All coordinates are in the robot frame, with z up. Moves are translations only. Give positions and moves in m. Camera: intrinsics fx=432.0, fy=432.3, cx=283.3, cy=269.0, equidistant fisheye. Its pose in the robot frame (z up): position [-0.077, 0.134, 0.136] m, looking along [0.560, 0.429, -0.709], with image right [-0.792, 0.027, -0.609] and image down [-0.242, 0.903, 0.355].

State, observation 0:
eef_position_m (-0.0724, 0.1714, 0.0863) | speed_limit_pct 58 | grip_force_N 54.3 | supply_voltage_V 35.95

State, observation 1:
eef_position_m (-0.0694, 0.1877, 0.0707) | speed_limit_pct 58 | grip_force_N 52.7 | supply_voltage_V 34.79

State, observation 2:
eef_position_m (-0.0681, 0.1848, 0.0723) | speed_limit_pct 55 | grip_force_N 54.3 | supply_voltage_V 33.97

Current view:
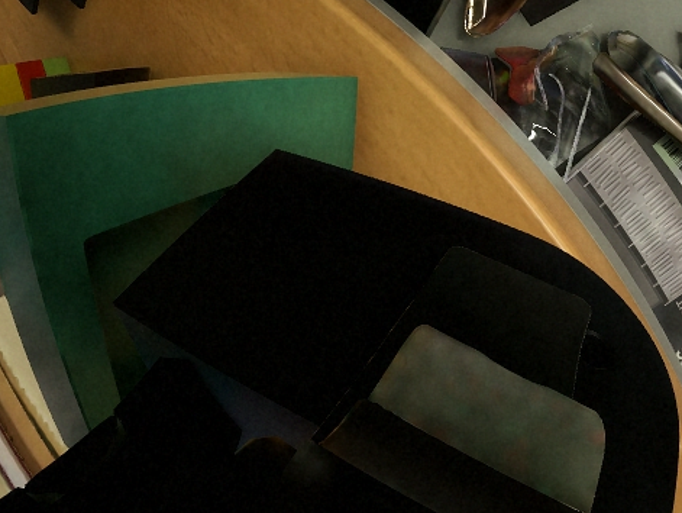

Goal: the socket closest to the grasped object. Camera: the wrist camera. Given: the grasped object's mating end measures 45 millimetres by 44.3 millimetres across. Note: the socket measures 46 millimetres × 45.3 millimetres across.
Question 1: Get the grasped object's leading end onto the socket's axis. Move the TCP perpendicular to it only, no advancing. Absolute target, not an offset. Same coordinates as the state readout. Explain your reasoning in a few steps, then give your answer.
Now at (-0.0681, 0.1848, 0.0723)
Move by (0.0005, 0.0081, -0.0031)
x: -0.0681 + 0.0005 = -0.0676
y: 0.1848 + 0.0081 = 0.1929
z: 0.0723 - 0.0031 = 0.0692
=> (-0.0676, 0.1929, 0.0692)
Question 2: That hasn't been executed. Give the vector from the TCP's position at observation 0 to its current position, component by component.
(0.0043, 0.0134, -0.0140)
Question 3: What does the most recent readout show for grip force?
54.3 N
